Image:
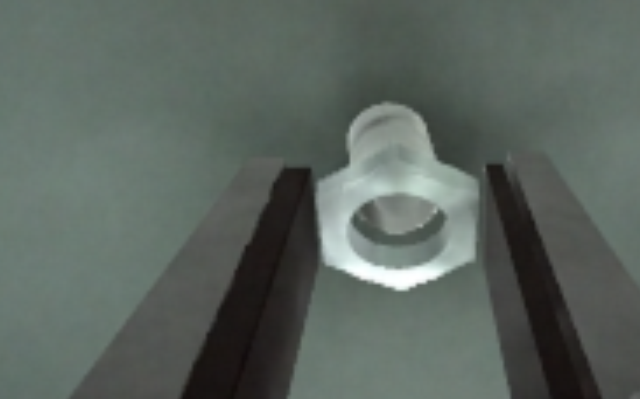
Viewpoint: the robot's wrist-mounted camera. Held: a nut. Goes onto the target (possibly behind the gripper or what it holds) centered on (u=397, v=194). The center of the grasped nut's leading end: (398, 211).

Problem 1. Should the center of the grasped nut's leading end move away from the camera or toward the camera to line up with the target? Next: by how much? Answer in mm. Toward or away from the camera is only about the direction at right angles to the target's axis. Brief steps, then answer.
Leading end at (398, 211), target at (397, 194)
Gap along the axis ≈ 3.2 mm
Pushed straight on, it lands at (396, 199)
Its miss has a component of 4.7 px away from the camera
Scale that way ≈ 7.74 px/mm
Offset = 4.7 / 7.74 = 0.6 mm
=> 0.6 mm toward

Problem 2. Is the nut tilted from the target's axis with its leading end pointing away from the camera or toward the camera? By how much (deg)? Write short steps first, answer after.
If it were straight, the nut would be seen about 27° from end-on
It's seen about 42° from end-on
Its back end leans 42 - 27 = 15° away from the camera, so its leading end points toward the camera
=> 15 deg toward

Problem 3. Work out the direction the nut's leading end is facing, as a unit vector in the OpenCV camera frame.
[-0.04, -0.64, 0.77]
